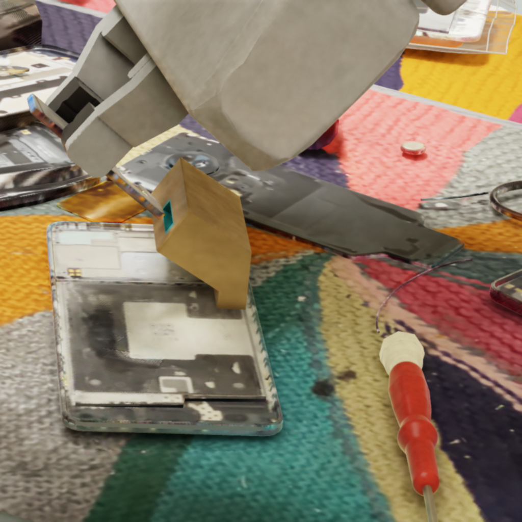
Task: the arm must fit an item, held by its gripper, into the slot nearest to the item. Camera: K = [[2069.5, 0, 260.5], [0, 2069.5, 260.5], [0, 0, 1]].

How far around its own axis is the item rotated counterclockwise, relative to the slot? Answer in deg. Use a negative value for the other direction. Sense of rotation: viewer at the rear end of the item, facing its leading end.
7.3

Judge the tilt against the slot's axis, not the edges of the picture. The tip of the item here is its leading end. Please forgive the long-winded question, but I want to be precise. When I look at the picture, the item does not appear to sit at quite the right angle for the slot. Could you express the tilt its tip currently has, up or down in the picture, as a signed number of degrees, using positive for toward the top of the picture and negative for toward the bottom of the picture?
-6.3°

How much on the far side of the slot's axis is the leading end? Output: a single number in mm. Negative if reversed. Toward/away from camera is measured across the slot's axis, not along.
-4.7

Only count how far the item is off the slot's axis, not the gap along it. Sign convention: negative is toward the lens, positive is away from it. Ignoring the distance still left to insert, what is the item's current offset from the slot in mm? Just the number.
-4.7

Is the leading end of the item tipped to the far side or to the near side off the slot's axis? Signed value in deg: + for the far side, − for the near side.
7.1

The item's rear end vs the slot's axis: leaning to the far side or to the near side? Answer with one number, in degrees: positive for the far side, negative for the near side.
-7.1

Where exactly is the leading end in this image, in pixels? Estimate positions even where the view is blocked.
(161, 212)

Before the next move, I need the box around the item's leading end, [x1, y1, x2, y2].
[154, 202, 167, 221]

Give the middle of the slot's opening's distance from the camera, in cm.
76.4 cm

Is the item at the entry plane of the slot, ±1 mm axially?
no

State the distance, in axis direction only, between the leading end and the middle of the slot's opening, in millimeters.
4.5

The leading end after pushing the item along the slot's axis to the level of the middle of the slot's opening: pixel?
(171, 218)

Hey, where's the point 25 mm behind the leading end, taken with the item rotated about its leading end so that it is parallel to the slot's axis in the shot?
(106, 175)

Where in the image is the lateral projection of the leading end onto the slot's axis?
(157, 209)
